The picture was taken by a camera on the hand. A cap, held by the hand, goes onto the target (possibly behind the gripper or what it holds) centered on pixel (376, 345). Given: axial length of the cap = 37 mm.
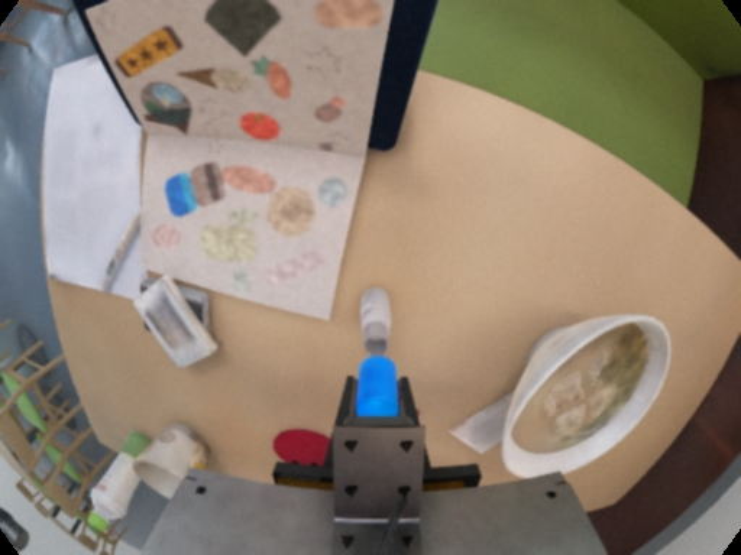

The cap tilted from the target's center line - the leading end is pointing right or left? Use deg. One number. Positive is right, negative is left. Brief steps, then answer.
Leading end at [377, 370]
30 mm back along its center line: [377, 403]
If it were straight, that would be at [378, 401]
The difference has a component of 1.0 px left
At about 1.76 px/mm, that's 1.0 / 1.76 = 0.6 mm
Its tail end leans asin(0.6 / 30) = 1° that way, so its leading end points right
Answer: 1
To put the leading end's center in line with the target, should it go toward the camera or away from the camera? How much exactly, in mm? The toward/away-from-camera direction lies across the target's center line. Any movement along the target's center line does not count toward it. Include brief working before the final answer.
Leading end at [377, 370], target at [376, 345]
Gap along the axis ≈ 24.5 mm
Pushed straight on, it lands at [377, 349]
Its miss has a component of 3.9 px away from the camera
Scale that way ≈ 1.16 px/mm
Offset = 3.9 / 1.16 = 3.4 mm
Answer: 3.4 mm toward
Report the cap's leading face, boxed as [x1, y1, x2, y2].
[359, 355, 396, 383]
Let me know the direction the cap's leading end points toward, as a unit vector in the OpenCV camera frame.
[0.02, -0.39, 0.92]
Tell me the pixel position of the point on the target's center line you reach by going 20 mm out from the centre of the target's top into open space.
[376, 362]
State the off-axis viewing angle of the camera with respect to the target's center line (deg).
33
